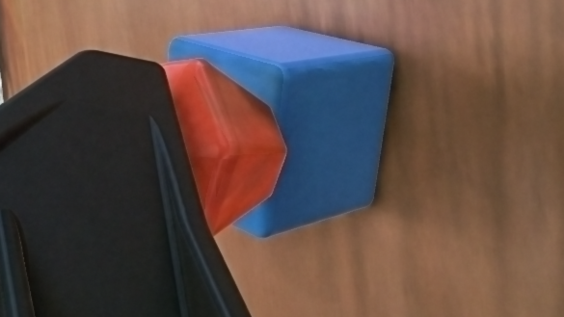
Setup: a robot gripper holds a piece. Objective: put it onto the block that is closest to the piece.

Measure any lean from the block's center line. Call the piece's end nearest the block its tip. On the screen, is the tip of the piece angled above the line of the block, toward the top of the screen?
No

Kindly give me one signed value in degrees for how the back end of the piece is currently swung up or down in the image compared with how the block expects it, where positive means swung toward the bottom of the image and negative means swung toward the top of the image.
-10.0°

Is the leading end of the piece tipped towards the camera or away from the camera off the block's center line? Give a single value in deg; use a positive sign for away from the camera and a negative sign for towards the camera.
-6.8

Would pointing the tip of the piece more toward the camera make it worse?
Yes

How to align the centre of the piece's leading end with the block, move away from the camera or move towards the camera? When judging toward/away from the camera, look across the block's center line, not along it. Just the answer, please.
away
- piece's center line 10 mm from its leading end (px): x=201, y=150
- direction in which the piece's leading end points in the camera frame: [0.87, 0.04, 0.49]
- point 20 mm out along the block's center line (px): x=122, y=152
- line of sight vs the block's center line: 47.5 deg
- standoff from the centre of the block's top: 8.6 mm
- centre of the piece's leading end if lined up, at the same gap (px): x=175, y=141
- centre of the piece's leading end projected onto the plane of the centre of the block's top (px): x=293, y=142
